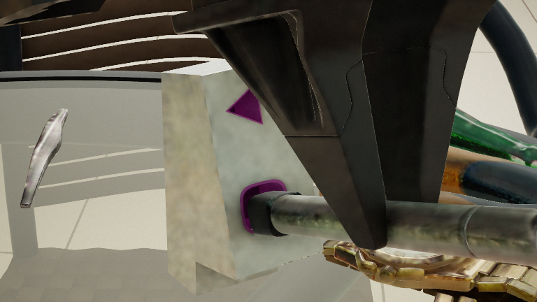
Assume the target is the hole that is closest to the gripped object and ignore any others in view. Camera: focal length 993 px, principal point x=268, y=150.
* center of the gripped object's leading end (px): x=266, y=212
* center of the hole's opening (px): x=264, y=206
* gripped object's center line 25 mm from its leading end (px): x=304, y=215
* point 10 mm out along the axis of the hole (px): x=279, y=210
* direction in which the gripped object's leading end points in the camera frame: [-0.47, 0.01, 0.88]
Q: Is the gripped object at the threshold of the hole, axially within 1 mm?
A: yes
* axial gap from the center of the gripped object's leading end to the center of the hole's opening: 0.9 mm
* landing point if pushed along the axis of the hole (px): x=265, y=212
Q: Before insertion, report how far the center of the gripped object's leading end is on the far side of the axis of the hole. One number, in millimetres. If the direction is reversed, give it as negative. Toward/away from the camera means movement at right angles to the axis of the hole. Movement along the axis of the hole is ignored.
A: 0.8
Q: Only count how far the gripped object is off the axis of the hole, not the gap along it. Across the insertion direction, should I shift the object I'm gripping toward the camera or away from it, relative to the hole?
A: I should shift it toward the camera.
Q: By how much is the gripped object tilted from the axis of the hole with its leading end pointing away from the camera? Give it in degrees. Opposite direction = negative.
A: 2
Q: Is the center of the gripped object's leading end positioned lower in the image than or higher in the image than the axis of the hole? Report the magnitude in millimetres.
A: lower, 1.8 mm
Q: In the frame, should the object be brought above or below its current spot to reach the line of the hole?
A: Above
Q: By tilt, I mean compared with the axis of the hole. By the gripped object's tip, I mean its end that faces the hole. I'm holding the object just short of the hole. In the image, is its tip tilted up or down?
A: Down
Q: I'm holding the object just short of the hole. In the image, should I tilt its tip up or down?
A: Up
